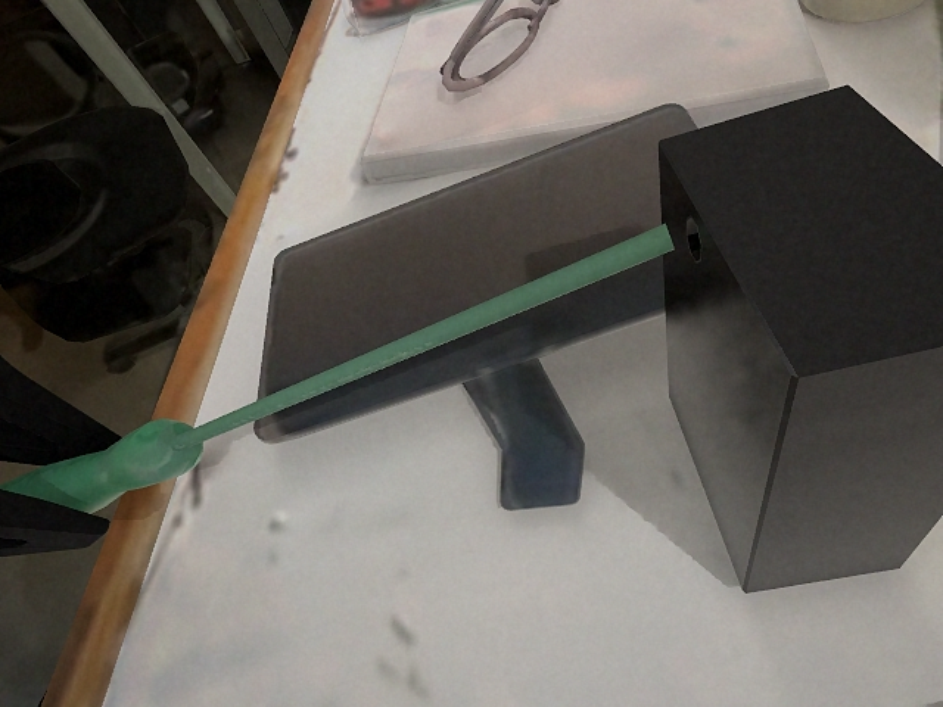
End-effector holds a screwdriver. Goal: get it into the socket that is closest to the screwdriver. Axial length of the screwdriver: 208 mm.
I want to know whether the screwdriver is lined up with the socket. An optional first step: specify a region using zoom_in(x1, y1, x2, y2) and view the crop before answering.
zoom_in(560, 150, 740, 330)
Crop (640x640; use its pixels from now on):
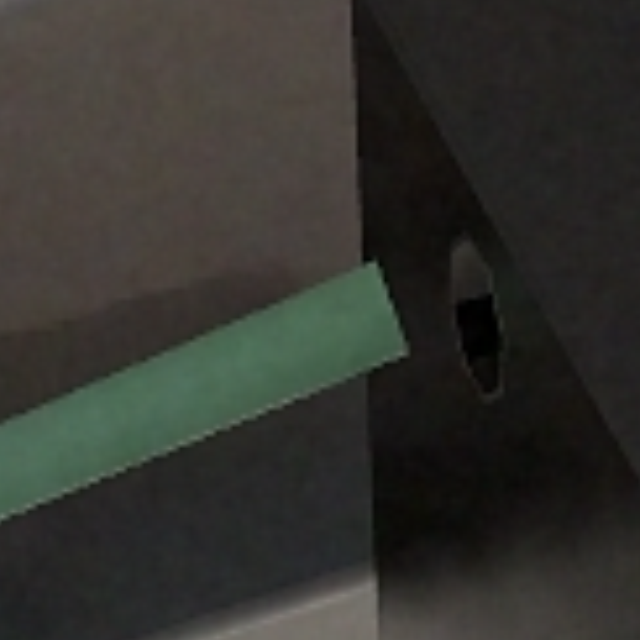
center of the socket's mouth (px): (476, 321)
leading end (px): (395, 307)
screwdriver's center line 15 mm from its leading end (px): (110, 425)
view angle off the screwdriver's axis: 87 degrees
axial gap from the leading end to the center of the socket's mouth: 4 mm
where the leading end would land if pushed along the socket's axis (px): (468, 287)
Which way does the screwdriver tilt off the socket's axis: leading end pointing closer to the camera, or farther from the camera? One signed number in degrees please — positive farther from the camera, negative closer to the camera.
-9
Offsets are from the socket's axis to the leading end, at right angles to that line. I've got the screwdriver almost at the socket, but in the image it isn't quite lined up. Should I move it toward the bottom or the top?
bottom
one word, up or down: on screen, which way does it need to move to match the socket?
down
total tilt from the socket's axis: 12 degrees
